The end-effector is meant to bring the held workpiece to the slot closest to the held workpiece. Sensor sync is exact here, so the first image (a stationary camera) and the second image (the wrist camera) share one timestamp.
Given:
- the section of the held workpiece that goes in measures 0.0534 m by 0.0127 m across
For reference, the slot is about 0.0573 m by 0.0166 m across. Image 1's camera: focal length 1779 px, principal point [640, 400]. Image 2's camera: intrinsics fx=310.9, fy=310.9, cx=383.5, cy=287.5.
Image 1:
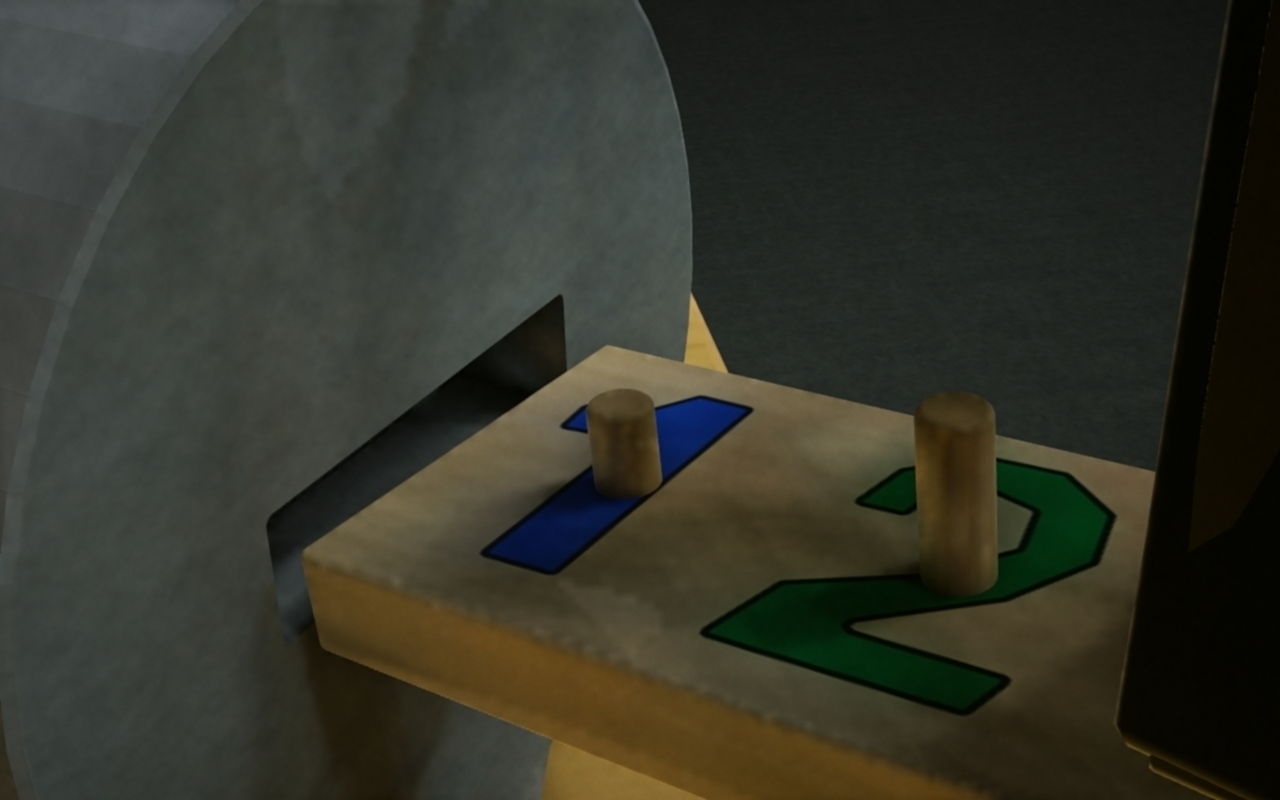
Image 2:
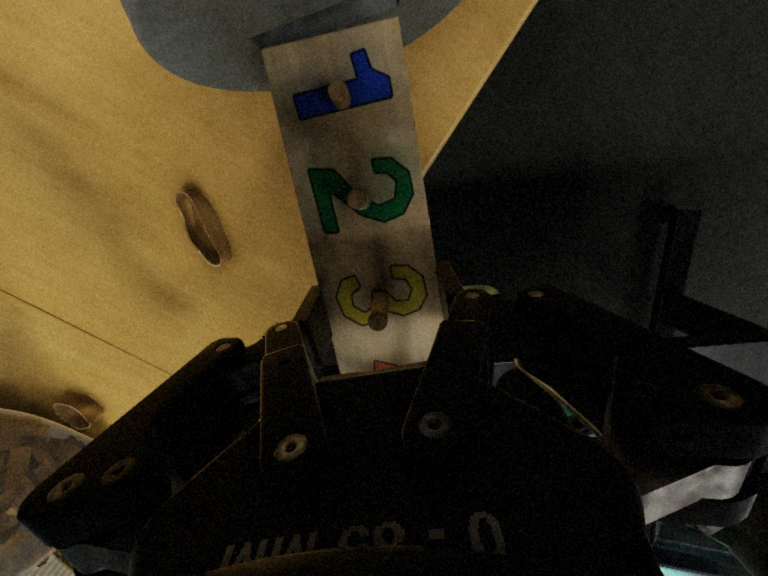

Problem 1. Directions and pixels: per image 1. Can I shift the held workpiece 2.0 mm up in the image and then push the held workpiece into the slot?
No. Tilt the held workpiece's tail end 8 deg away from the camera, pivoting on its leading end. Then make that move, and slide it straight in.

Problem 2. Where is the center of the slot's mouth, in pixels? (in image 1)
[435, 454]

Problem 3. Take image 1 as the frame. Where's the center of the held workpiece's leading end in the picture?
[472, 484]

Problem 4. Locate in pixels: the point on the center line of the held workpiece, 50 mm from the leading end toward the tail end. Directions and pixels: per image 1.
[851, 599]

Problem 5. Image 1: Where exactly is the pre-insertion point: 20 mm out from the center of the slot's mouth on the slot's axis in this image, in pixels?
[582, 499]

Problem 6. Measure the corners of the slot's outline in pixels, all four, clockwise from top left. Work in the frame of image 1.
[264, 519], [563, 291], [568, 404], [284, 648]

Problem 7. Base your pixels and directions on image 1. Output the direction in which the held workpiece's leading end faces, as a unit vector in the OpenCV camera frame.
[-0.81, -0.20, 0.56]

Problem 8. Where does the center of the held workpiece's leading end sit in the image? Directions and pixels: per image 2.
[331, 40]

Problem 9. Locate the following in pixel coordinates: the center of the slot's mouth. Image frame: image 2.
[327, 21]

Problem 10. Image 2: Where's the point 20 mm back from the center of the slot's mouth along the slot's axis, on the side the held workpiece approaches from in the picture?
[344, 79]

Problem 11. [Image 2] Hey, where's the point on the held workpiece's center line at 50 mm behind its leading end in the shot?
[357, 173]

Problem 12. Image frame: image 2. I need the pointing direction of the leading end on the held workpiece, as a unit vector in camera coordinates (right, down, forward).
[-0.19, -0.96, -0.23]

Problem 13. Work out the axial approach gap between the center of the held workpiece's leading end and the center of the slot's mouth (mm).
5.5 mm

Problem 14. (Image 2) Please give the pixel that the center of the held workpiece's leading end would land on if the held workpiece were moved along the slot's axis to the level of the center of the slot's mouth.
[326, 24]

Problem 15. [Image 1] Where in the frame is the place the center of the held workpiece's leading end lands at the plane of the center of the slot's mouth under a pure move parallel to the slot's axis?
[433, 472]
